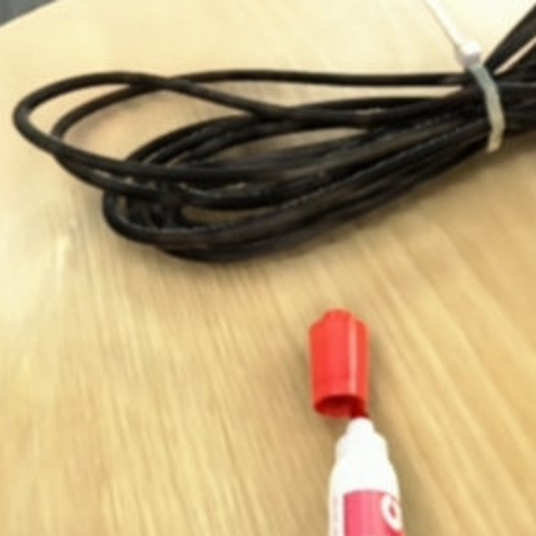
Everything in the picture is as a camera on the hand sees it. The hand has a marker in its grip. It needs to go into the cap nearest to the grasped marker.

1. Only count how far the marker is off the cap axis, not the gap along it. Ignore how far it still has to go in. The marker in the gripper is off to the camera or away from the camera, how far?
To the camera, 3.2 mm.
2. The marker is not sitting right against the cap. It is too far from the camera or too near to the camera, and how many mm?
Too near to the camera, by 3.2 mm.
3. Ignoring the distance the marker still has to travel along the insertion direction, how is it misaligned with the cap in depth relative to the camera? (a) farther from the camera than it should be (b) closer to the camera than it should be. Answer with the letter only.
b
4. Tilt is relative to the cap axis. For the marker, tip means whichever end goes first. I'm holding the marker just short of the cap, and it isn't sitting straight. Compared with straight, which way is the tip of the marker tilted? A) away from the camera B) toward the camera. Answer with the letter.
A
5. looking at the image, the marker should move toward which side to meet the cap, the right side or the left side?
the left side
